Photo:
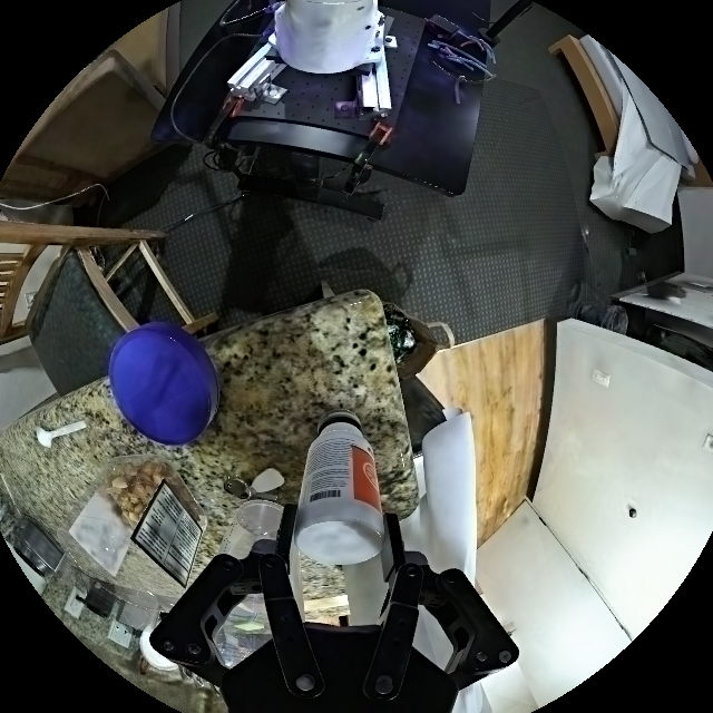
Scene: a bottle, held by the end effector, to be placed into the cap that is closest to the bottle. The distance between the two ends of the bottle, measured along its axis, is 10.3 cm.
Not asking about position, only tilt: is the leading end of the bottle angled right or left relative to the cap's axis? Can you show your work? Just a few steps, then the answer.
Leading end at (341, 440)
50 mm back along its center line: (340, 481)
If it were straight, that would be at (347, 482)
The difference has a component of 7.3 px left
At about 1.46 px/mm, that's 7.3 / 1.46 = 5.0 mm
Its rear end leans asin(5.0 / 50) = 6° that way, so its leading end points right
So: right
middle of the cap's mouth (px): (340, 435)
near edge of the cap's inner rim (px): (337, 417)
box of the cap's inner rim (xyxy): [319, 417, 361, 452]
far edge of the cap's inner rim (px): (342, 451)
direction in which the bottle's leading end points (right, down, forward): [-0.03, -0.30, 0.95]
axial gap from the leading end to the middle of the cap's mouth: 12.7 mm
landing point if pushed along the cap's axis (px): (339, 432)
